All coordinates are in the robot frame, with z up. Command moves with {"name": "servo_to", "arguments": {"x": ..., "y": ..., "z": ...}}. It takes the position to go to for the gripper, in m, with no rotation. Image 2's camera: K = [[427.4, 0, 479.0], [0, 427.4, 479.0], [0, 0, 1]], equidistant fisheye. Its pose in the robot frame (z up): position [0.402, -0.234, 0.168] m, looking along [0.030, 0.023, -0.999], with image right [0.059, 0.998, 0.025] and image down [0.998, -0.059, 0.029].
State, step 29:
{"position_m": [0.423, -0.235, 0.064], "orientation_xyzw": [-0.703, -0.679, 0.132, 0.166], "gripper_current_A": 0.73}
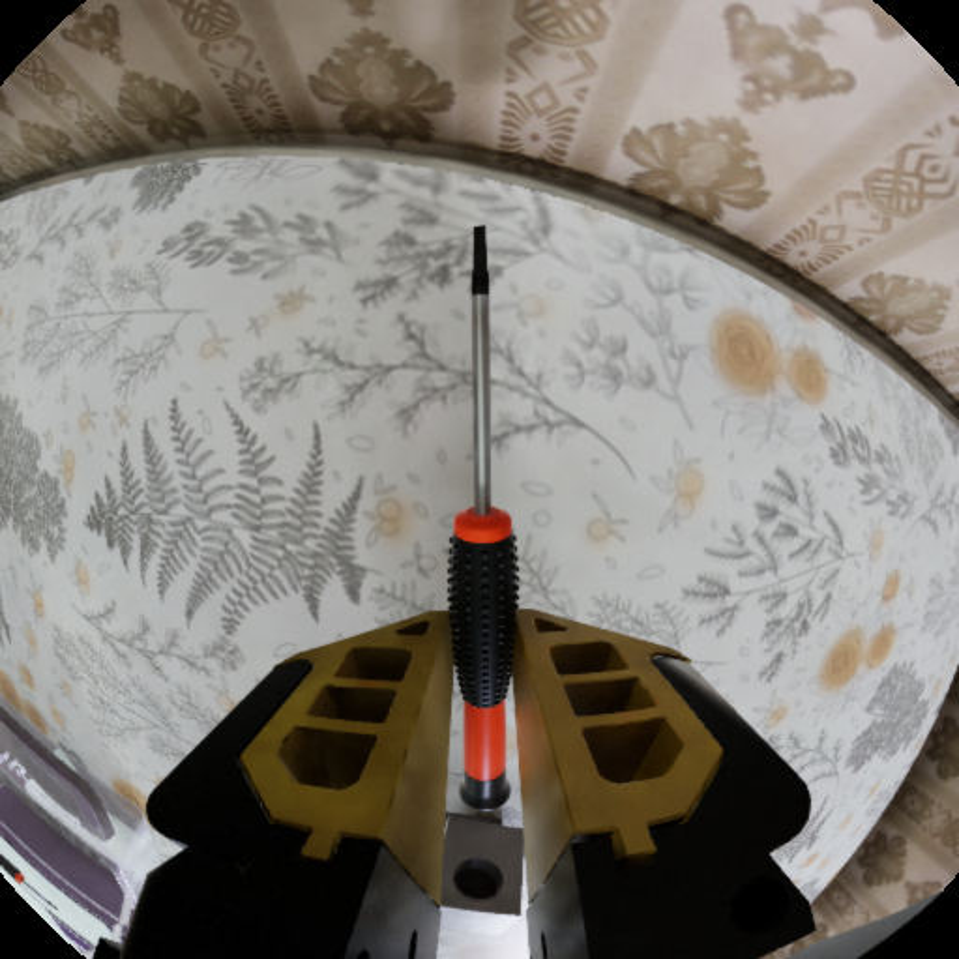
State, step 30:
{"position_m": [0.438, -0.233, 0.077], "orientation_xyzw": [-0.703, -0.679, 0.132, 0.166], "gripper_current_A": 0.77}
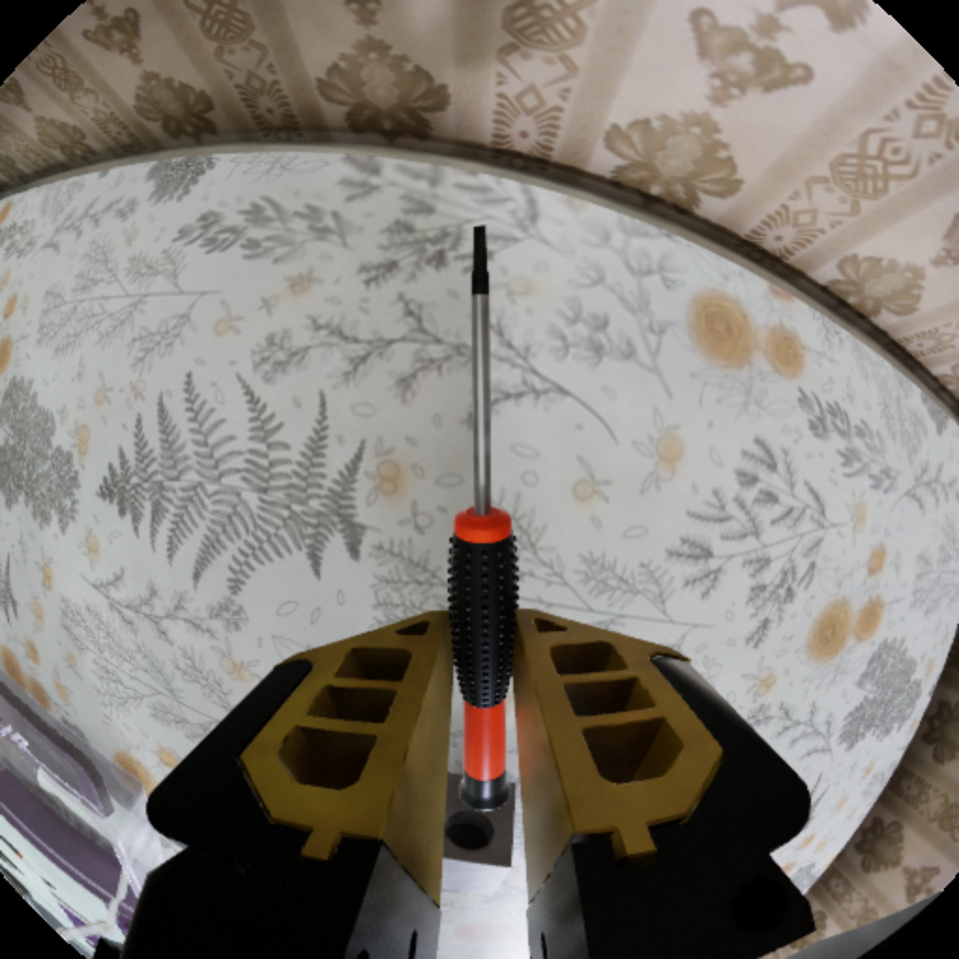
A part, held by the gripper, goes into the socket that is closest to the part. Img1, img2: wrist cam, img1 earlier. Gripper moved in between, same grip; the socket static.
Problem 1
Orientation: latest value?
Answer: [-0.703, -0.679, 0.132, 0.166]

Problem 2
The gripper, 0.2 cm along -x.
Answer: {"name": "servo_to", "arguments": {"x": 0.436, "y": -0.233, "z": 0.077}}

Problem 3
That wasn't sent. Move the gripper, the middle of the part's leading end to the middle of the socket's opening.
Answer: {"name": "servo_to", "arguments": {"x": 0.463, "y": -0.239, "z": 0.071}}
